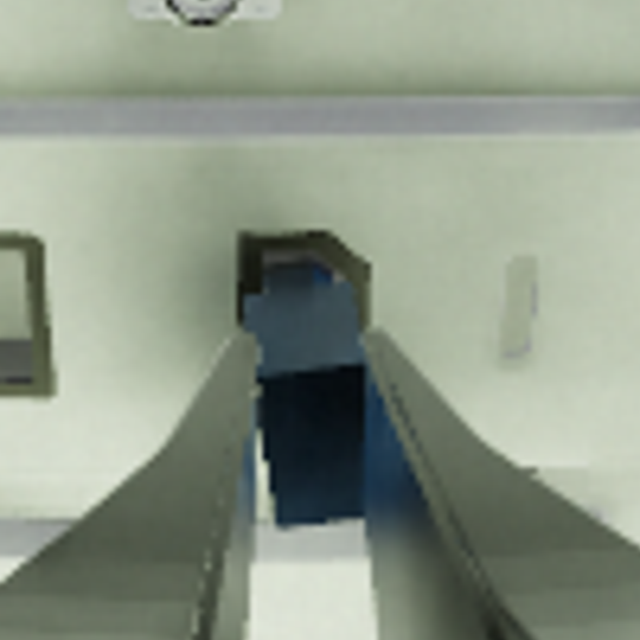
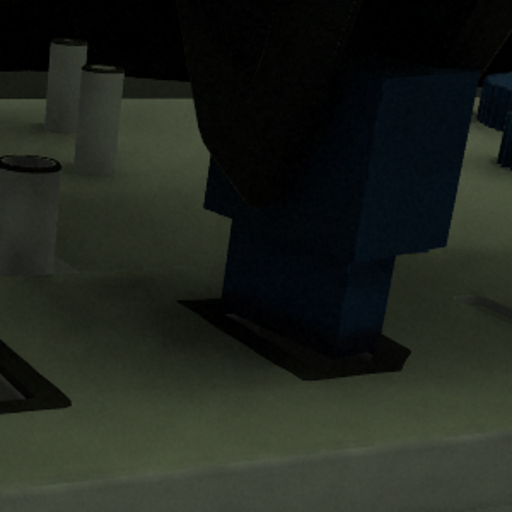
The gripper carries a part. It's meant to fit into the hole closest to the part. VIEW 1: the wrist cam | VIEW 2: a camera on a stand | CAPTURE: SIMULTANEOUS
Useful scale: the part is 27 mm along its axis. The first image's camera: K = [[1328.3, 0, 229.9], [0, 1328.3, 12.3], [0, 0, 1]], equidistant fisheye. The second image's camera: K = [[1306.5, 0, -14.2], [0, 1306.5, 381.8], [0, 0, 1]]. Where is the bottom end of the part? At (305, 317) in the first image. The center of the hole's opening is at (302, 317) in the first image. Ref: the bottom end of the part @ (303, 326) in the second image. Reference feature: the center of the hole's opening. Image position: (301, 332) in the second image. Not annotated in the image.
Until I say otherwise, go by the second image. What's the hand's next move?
It's lined up and straight, so slide it straight in.
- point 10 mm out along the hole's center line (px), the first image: (307, 362)
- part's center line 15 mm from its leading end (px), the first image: (311, 387)
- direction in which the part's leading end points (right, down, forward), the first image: [0.00, -0.32, 0.95]
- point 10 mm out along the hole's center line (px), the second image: (317, 236)
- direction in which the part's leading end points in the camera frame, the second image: [-0.05, 0.93, 0.37]
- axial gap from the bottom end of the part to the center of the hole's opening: 0.5 mm
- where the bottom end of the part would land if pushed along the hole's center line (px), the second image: (302, 331)
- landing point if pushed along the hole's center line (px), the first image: (304, 315)
